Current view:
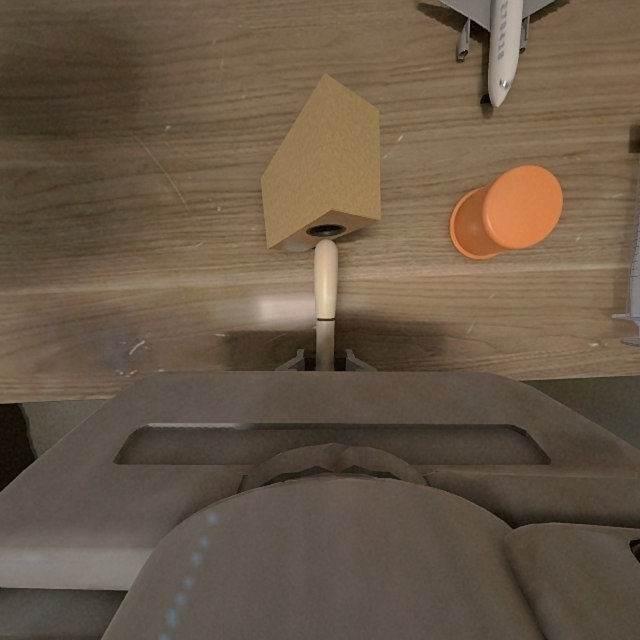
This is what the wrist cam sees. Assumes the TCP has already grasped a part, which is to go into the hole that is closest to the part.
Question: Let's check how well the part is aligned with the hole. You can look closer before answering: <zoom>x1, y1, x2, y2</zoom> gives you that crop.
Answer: <zoom>250, 180, 380, 310</zoom>
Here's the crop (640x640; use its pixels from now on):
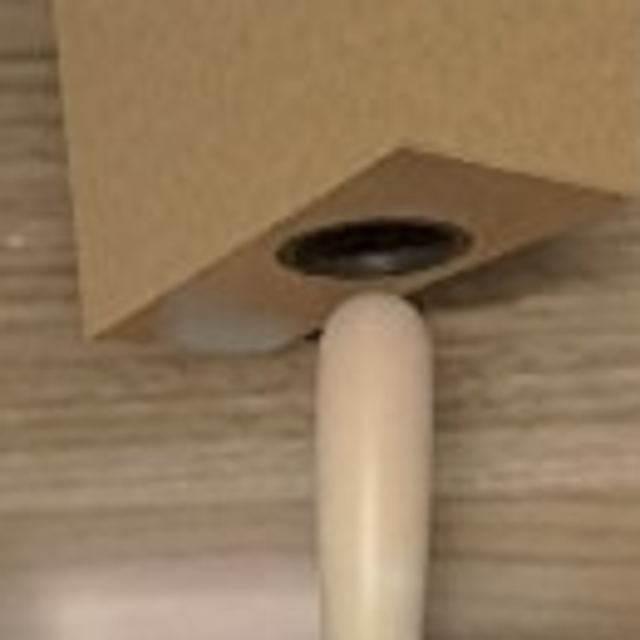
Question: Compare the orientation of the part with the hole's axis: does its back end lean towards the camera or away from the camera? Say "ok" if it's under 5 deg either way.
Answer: ok
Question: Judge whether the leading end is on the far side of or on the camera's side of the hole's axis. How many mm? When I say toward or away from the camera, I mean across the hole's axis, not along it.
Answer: 14.3 mm to the far side
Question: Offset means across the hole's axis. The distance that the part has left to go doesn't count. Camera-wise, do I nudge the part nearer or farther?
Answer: nearer
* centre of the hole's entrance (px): [374, 251]
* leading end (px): [375, 293]
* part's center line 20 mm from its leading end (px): [374, 439]
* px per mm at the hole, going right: 7.9
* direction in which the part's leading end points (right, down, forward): [0.01, -0.99, -0.17]
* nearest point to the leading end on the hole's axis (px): [374, 264]
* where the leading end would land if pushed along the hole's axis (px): [375, 281]
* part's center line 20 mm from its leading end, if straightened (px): [383, 438]
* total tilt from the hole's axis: 4 deg
